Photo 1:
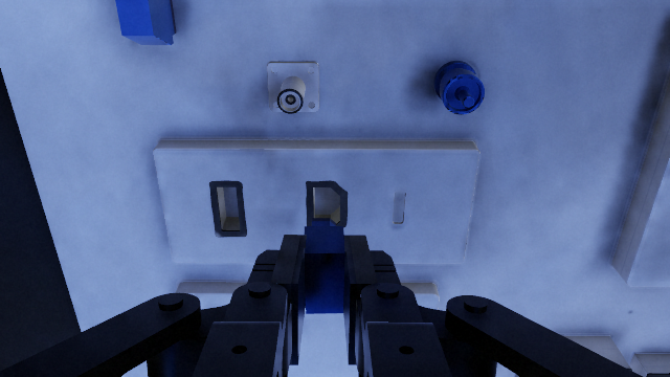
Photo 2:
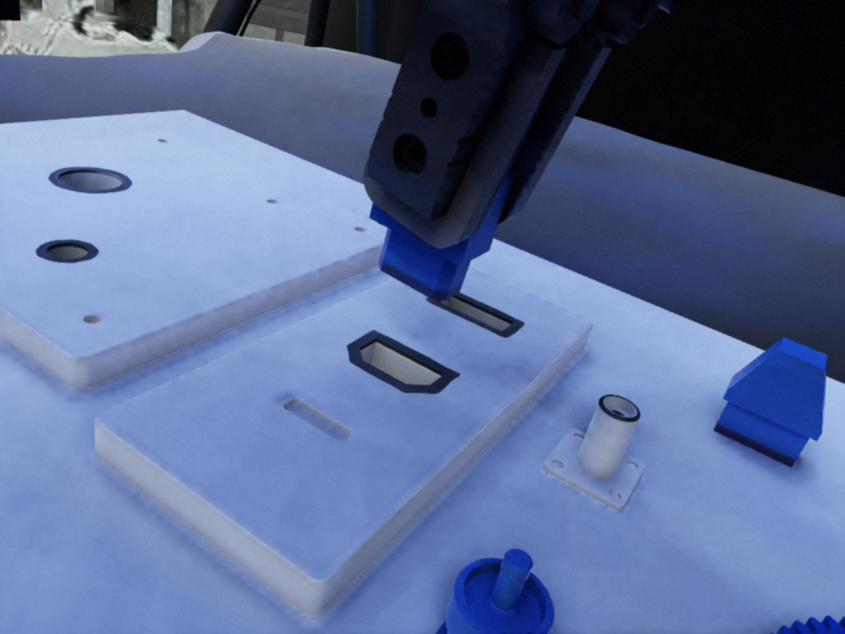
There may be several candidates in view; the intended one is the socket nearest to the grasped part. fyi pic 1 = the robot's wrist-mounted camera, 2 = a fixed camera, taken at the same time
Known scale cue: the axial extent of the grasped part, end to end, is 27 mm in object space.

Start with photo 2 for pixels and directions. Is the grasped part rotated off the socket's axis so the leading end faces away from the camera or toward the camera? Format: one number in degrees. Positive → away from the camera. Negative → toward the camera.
+3.2
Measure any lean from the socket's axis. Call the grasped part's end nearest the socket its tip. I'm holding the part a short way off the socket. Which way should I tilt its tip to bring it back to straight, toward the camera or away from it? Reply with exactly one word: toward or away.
toward
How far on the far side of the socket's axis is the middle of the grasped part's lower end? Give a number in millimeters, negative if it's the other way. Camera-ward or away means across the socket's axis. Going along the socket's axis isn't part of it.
+0.3
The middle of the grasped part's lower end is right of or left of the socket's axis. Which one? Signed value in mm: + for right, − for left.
0.0
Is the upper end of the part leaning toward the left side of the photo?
No
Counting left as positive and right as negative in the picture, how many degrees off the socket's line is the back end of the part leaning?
-3.6°
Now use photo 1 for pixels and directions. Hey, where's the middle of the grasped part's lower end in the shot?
(324, 239)
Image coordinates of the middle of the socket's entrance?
(326, 209)
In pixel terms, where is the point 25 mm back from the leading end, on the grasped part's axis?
(324, 280)
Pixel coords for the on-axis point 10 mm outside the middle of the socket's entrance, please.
(325, 223)
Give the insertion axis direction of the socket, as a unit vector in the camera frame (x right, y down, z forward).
[0.00, -0.47, 0.88]
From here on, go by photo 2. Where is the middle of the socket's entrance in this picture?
(397, 363)
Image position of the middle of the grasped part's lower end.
(416, 279)
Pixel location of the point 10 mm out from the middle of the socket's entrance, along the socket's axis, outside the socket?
(406, 323)
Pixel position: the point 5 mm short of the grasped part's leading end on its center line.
(422, 258)
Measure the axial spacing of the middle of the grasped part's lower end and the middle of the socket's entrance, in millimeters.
20.2 mm
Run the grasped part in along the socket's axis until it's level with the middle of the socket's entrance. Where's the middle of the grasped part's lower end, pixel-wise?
(397, 362)
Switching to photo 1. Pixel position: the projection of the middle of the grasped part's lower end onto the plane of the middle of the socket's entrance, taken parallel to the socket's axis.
(325, 209)
